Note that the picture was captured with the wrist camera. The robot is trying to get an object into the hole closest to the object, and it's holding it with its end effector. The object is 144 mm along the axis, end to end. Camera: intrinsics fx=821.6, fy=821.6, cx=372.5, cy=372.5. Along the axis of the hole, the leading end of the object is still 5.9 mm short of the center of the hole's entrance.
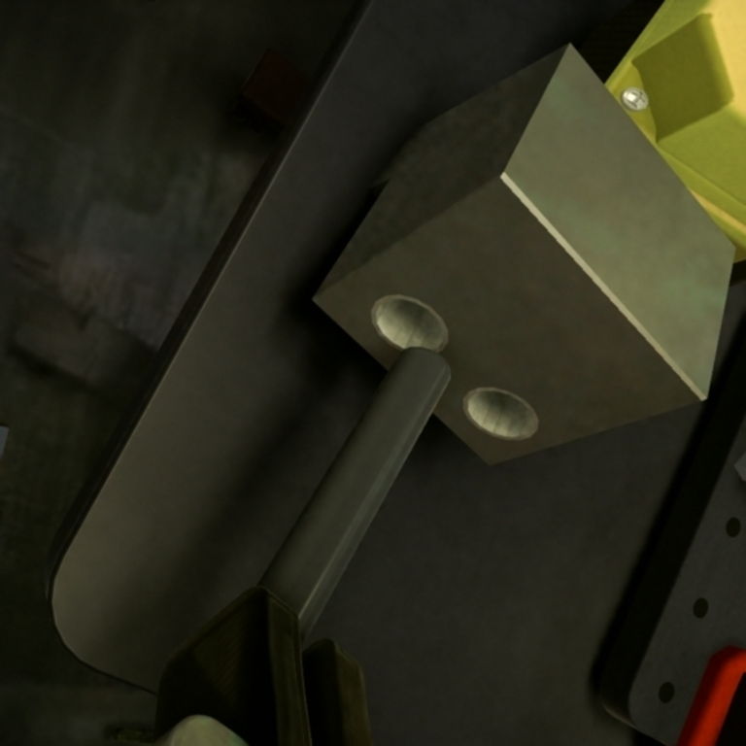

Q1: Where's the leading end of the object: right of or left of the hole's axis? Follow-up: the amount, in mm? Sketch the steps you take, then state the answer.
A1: Leading end at (428, 361), hole at (409, 326)
Gap along the axis ≈ 5.9 mm
Pushed straight in, it lands at (438, 340)
Its miss has a component of 32.5 px right
Scale that way ≈ 4.98 px/mm
Offset = 32.5 / 4.98 = 6.5 mm
Answer: 6.5 mm right
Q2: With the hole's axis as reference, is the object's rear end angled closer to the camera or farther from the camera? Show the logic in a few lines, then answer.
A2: If it were straight, the object would be seen about 51° from end-on
It's seen about 55° from end-on
Its rear end leans 55 - 51 = 4° farther from the camera, so its leading end points closer to the camera
Answer: Farther
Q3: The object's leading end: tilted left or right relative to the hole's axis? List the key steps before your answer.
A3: Leading end at (428, 361)
50 mm back along its center line: (303, 578)
If it were straight, that would be at (321, 578)
The difference has a component of 16.0 px left
At about 6.18 px/mm, that's 16.0 / 6.18 = 2.6 mm
Its rear end leans asin(2.6 / 50) = 3° that way, so its leading end points right
Answer: Right
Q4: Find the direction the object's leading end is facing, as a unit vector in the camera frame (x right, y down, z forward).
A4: [0.45, -0.72, 0.53]
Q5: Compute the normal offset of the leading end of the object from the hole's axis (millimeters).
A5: 6.5
